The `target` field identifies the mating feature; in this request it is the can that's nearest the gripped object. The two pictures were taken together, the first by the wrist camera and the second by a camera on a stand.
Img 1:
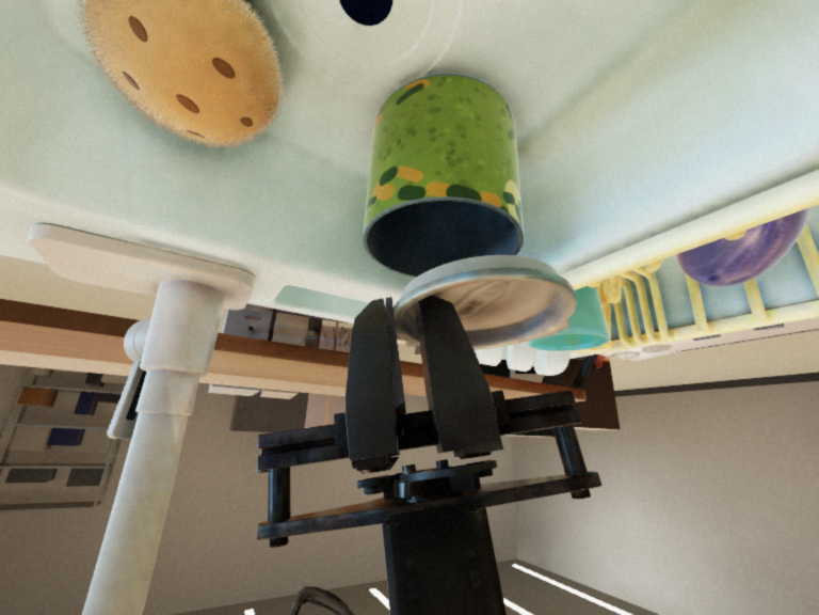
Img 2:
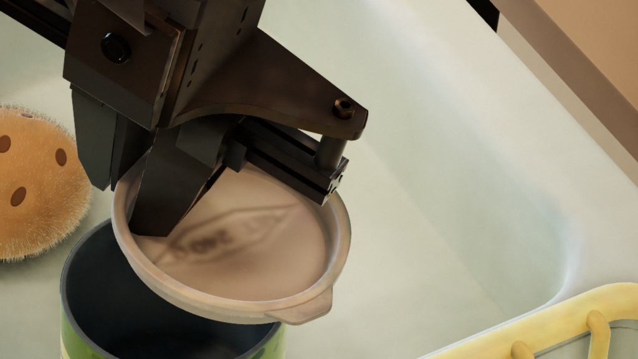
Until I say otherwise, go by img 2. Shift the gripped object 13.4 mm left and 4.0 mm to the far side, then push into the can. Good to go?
Not yet. Tilt the gripped object's tail end 7° left and 2° to the near side, pivoting on its leading end. Then make that move, and push it straight in.
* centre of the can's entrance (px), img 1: [441, 247]
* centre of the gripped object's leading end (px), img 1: [478, 298]
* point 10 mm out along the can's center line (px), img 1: [441, 270]
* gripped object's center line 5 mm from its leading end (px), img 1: [480, 310]
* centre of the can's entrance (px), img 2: [175, 286]
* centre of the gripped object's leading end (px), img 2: [227, 243]
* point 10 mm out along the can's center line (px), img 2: [176, 261]
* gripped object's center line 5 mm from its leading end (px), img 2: [230, 230]
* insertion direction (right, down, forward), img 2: [-0.07, 0.70, 0.72]
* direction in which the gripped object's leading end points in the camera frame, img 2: [-0.19, 0.71, 0.68]
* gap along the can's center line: 22.7 mm
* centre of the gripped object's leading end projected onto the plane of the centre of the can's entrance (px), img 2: [224, 299]
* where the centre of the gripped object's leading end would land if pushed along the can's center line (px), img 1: [477, 244]
